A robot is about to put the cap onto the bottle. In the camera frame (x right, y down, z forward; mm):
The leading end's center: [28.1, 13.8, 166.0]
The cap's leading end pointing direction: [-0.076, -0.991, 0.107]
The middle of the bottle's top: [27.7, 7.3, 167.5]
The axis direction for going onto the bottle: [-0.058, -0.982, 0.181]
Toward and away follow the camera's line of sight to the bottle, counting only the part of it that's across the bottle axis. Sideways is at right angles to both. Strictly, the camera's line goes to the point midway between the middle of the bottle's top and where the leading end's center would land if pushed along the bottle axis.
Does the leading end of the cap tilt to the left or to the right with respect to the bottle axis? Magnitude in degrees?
0 deg
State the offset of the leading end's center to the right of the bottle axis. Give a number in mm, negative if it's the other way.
0
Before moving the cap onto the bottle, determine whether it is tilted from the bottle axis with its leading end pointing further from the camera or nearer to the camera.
nearer
